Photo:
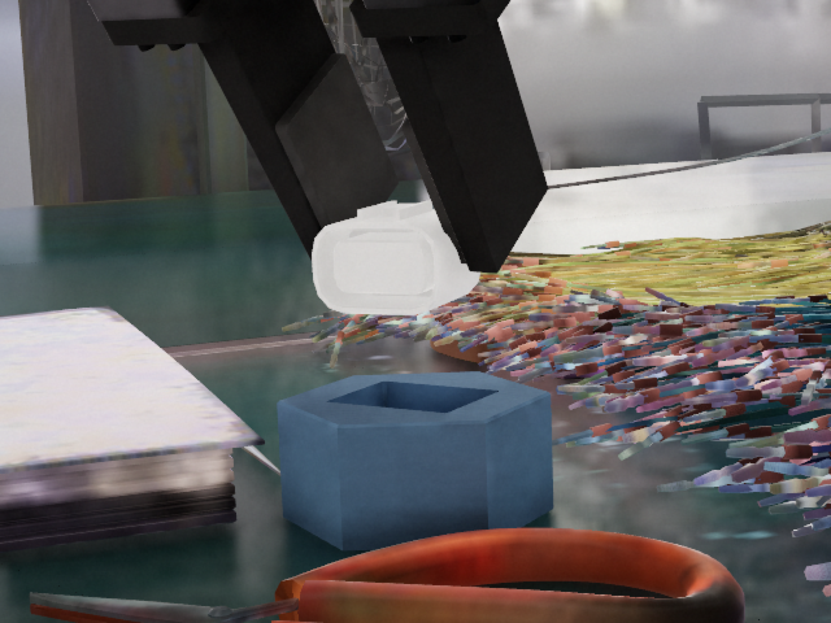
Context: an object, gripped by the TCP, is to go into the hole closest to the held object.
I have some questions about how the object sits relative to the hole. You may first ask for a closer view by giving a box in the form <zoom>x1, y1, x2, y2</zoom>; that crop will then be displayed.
<zoom>260, 100, 630, 470</zoom>
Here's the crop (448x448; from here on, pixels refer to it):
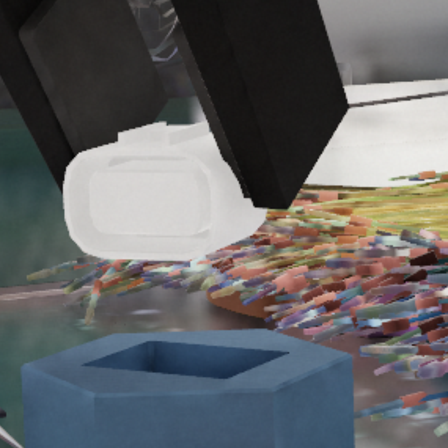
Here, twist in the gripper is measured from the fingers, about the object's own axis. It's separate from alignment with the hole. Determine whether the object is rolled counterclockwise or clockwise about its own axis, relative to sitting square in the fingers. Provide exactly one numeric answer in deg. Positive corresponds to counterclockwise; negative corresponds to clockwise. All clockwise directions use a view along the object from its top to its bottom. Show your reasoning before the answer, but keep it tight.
Across its bottom, its midline runs from (110,247) to (231,250)
Square in the fingers, that would run from (115,245) to (227,252)
So it's rolled about 8° counterclockwise
Answer: 8
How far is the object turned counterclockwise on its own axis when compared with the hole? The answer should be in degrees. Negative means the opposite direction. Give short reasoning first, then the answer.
Across its bottom, its midline runs from (110,247) to (231,250)
Matched to the hole, that would run from (114,245) to (228,252)
So it's rolled about 7° counterclockwise
Answer: 7
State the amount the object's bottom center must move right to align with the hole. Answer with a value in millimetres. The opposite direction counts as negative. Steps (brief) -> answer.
Bottom at (170,248), hole at (186,358)
Gap along the axis ≈ 20.2 mm
Pushed straight in, it lands at (174,360)
Its miss has a component of 11.7 px left
Scale that way ≈ 5.59 px/mm
Offset = 11.7 / 5.59 = 2.1 mm
Answer: 2.1
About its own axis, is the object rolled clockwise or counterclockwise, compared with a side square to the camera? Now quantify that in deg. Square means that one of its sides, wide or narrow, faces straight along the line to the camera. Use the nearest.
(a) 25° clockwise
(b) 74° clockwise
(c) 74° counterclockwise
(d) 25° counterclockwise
a
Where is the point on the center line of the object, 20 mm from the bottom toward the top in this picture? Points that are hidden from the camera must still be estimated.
(164,136)
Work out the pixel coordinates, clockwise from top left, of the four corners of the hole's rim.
(79,365), (150,340), (291,352), (226,379)
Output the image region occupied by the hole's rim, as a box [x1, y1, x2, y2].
[79, 340, 291, 379]
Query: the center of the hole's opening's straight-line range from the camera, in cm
34.1 cm
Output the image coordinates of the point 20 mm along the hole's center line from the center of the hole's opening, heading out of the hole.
(181,248)
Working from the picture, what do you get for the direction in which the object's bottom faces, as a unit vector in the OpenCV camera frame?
[0.05, 0.98, 0.17]
